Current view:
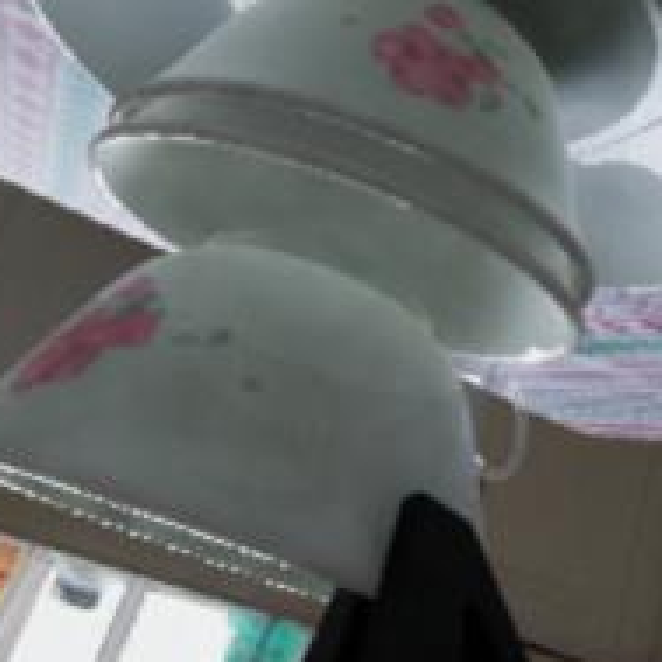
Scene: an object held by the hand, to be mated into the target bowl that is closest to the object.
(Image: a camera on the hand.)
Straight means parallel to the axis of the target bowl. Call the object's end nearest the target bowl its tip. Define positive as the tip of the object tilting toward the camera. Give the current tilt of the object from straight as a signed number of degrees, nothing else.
-9
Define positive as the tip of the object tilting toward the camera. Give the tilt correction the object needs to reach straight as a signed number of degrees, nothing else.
9
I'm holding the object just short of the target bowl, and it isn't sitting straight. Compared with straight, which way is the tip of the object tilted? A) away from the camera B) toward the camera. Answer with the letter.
A
